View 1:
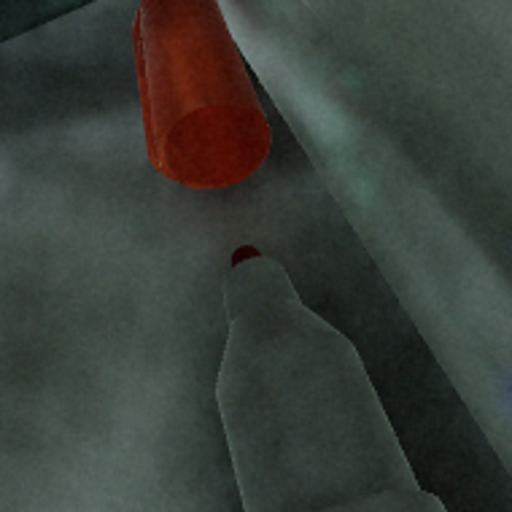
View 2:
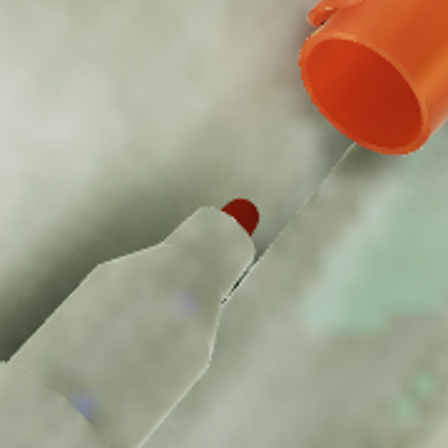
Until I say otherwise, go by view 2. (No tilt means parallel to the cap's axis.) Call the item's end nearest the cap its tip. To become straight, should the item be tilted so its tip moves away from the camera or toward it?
It should be tilted so its tip moves away from the camera.

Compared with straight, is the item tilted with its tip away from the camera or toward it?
It's tilted with its tip toward the camera.

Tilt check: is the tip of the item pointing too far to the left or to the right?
left

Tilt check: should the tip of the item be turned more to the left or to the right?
right
